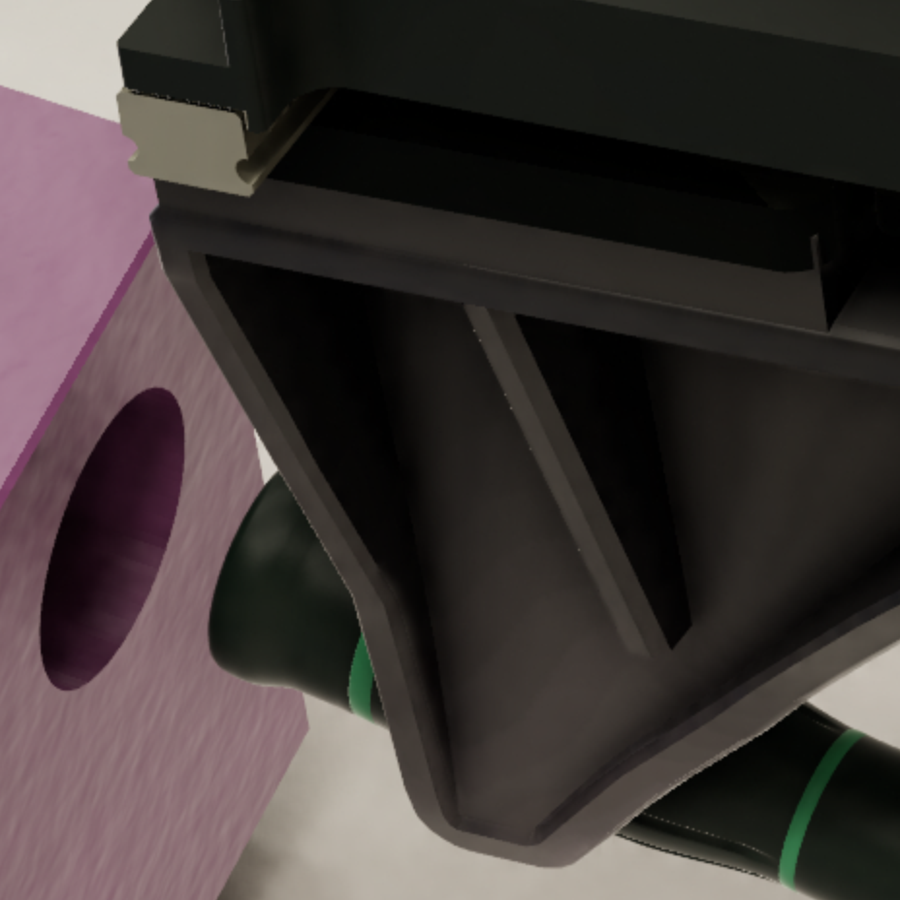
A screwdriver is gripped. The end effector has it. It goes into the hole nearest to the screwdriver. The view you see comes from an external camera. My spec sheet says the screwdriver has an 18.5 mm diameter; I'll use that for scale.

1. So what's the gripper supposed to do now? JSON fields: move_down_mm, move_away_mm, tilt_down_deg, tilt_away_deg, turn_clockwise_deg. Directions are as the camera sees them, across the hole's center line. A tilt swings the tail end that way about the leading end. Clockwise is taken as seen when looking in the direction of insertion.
{"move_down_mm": 2.5, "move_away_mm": -5.0, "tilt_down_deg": -5, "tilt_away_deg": 0, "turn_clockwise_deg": 0}
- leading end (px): (258,553)
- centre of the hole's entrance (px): (113,539)
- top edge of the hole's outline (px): (164,388)
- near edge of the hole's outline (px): (60,521)
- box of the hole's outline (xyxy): [39, 387, 185, 690]
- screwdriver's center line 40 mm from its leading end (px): (725,764)
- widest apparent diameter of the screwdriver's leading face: 241 px
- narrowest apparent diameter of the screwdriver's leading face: 76 px
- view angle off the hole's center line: 70 degrees
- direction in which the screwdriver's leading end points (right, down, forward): [-0.86, -0.39, 0.33]
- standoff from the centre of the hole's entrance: 0.0096 m
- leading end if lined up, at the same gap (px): (227,578)
